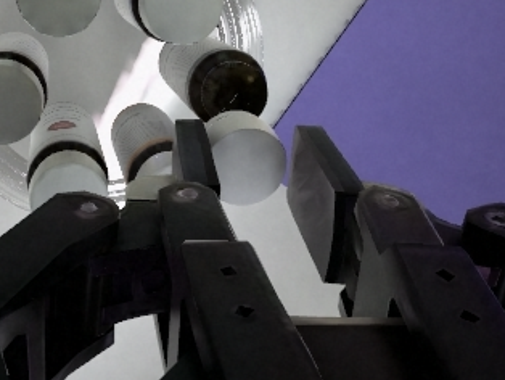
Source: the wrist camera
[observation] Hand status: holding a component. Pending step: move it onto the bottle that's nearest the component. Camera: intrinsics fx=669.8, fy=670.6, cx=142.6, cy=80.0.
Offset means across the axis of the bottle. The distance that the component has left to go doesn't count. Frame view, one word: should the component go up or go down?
up
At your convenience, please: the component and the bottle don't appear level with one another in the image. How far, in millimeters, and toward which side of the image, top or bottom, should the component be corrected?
Toward the top, 11.3 mm
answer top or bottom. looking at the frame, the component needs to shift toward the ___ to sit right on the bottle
top
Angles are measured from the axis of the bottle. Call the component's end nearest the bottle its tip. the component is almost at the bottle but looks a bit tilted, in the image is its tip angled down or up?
its tip is angled up.
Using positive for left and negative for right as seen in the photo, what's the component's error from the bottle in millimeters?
+4.2 mm
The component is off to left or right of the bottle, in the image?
Left
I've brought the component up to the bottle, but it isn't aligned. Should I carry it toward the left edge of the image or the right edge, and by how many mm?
The right edge, 4.2 mm
